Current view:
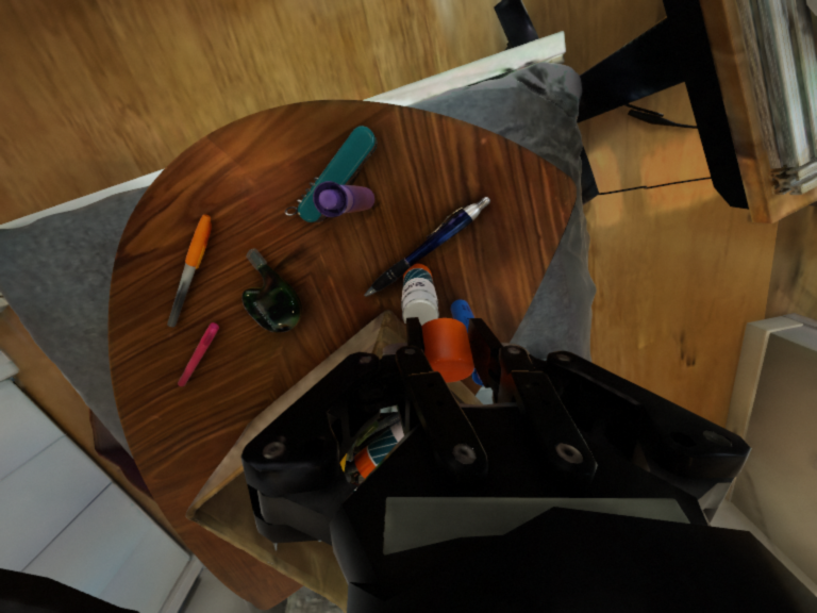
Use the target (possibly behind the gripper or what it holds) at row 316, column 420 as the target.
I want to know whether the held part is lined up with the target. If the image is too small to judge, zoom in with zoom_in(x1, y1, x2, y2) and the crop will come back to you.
zoom_in(390, 240, 520, 370)
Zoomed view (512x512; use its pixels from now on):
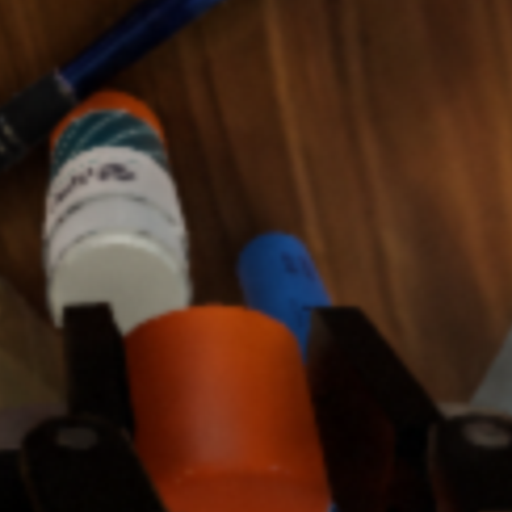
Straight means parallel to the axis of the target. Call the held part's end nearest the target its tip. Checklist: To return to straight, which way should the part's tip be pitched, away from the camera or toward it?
The tip should be pitched 30.0° away from the camera.
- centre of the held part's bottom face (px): [203, 360]
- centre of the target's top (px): [120, 300]
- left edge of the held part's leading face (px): [108, 369]
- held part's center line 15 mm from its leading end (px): [214, 451]
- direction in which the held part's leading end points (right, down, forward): [-0.03, -0.78, 0.63]
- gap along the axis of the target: 29 mm
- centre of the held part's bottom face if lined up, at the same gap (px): [124, 378]
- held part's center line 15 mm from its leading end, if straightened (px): [213, 410]
